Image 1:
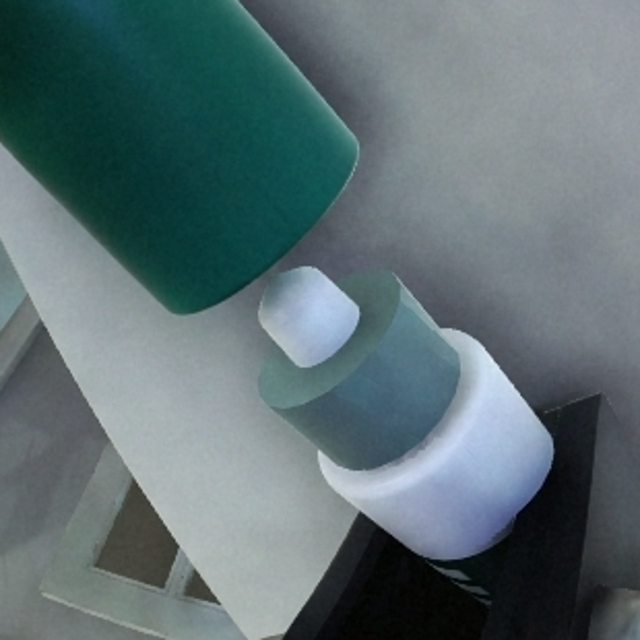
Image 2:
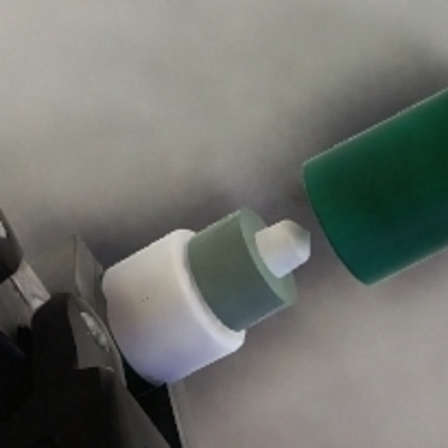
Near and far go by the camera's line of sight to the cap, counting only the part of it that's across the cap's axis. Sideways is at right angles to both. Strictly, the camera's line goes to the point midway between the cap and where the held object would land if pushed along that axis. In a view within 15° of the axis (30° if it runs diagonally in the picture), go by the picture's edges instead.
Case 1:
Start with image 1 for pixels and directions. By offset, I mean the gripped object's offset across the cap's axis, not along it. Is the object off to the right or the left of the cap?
It's off to the left.
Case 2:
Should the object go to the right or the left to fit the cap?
It should go to the right.
